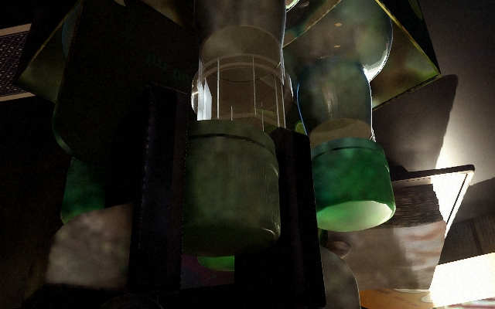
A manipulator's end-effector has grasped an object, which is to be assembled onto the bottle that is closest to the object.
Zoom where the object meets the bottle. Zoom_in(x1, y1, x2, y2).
zoom_in(80, 20, 350, 290)
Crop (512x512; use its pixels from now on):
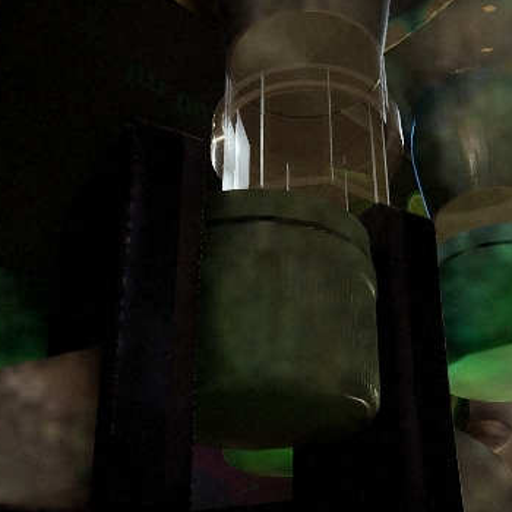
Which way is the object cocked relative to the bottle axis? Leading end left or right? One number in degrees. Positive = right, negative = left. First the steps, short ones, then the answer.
Leading end at [257, 246]
20 mm back along its center line: [257, 420]
If it were straight, that would be at [255, 416]
The difference has a component of 1.0 px right
At about 9.94 px/mm, that's 1.0 / 9.94 = 0.1 mm
Its rear end leans asin(0.1 / 20) = 0° that way
So: 0
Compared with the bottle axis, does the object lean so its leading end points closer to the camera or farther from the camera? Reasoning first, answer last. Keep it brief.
If it were straight, the object would be seen about 58° from end-on
It's seen about 62° from end-on
Its rear end leans 62 - 58 = 4° farther from the camera, so its leading end points closer to the camera
So: closer
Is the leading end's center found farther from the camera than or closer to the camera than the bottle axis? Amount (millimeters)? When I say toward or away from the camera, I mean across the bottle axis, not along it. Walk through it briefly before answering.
Leading end at [257, 246], bottle at [308, 226]
Gap along the axis ≈ 4.9 mm
Pushed straight on, it lands at [258, 210]
Its miss has a component of 16.8 px closer to the camera
Scale that way ≈ 4.77 px/mm
Offset = 16.8 / 4.77 = 3.5 mm
So: closer, 3.5 mm
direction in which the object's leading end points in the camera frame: [-0.03, -0.89, 0.46]
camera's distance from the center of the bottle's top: 10.3 cm
